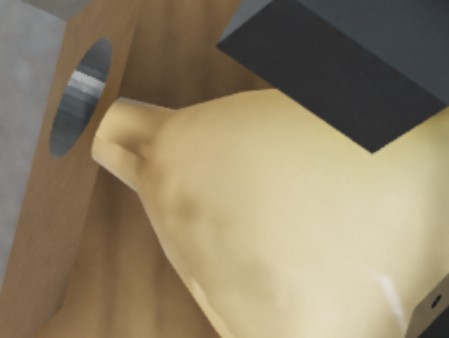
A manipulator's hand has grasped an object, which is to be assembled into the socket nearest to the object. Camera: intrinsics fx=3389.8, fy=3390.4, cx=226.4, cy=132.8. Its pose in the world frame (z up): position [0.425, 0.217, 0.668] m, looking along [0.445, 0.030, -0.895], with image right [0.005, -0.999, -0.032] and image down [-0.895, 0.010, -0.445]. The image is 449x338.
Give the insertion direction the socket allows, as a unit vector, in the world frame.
[0.45, 0.89, 0.00]
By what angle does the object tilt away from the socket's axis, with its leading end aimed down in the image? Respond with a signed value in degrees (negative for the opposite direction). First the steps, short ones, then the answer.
Leading end at (103, 126)
50 mm back along its center line: (355, 244)
If it were straight, that would be at (358, 239)
The difference has a component of 5.9 px down in the image
At about 5.79 px/mm, that's 5.9 / 5.79 = 1.0 mm
Its tail end leans asin(1.0 / 50) = 1° that way, so its leading end points up in the image
Answer: -1
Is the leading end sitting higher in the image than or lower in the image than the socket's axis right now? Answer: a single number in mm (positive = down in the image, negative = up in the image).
+2.9
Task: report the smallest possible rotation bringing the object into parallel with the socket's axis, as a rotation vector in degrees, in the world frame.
[0, 0, 1]
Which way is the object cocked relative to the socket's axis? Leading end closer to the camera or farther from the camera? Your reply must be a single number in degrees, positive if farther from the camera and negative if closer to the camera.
0
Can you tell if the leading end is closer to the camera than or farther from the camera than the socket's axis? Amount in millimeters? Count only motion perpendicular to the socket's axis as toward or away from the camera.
2.9 mm closer
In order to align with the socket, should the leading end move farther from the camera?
Yes
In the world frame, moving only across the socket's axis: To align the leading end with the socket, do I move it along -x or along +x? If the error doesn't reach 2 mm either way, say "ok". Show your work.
Move down in the image ≈ -2.9 mm, along [-0.82, 0.41, -0.38]
Move farther from the camera ≈ 2.9 mm, along [0.34, -0.17, -0.92]
x: -2.9 × -0.82 + 2.9 × 0.34 = 3.4 mm
Answer: +x
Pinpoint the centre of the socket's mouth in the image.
(81, 98)
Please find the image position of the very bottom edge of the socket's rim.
(54, 158)
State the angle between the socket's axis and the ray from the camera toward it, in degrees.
74
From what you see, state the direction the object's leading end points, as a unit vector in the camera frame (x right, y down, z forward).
[-0.88, -0.41, 0.23]
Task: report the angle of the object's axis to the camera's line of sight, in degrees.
75
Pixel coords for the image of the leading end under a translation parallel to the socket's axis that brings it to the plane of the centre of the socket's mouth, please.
(70, 111)
